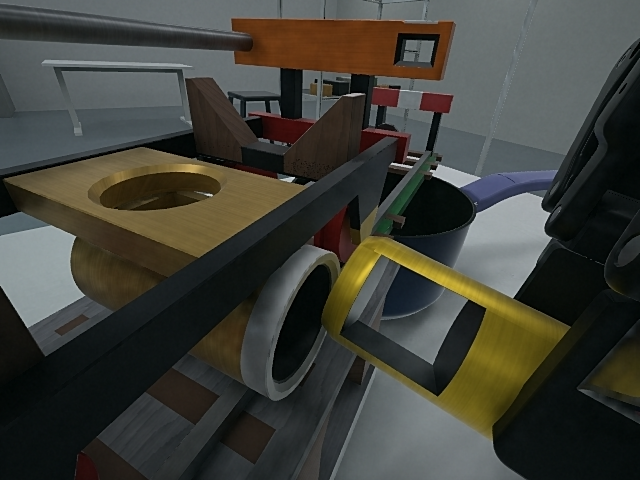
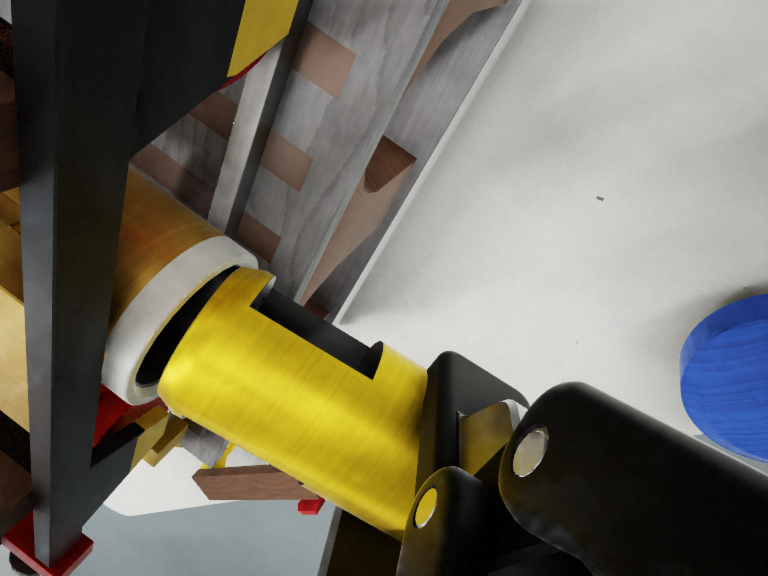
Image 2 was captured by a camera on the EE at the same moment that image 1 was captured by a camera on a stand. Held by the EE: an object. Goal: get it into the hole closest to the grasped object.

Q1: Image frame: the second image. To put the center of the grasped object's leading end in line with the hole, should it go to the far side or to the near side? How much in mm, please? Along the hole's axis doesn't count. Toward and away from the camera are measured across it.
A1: far side, 15 mm
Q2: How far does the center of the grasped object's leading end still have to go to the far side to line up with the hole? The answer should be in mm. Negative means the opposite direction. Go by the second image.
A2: 15
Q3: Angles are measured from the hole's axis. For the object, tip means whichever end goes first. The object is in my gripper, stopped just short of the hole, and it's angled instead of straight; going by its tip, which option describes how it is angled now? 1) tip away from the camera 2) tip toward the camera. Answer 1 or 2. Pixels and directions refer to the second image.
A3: 2
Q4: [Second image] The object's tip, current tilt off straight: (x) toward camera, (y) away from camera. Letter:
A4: x
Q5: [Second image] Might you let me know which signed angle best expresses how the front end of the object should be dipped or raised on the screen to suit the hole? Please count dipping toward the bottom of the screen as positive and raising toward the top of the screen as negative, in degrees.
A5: -5°
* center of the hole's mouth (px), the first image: (309,322)
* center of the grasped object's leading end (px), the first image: (347,280)
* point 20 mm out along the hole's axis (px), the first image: (379,353)
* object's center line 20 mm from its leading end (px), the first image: (413,317)
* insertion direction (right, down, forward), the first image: [-0.89, -0.29, 0.35]
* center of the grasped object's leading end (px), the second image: (202,328)
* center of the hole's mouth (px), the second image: (197,329)
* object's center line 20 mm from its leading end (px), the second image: (291,380)
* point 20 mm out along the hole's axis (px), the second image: (269,381)
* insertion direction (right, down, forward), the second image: [-0.82, -0.58, 0.05]
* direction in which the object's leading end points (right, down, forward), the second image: [-0.84, -0.53, -0.12]
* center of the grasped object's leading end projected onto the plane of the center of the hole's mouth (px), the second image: (181,313)
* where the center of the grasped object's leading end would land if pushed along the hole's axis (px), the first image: (331,274)
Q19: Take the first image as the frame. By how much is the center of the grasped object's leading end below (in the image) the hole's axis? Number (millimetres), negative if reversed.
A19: -15
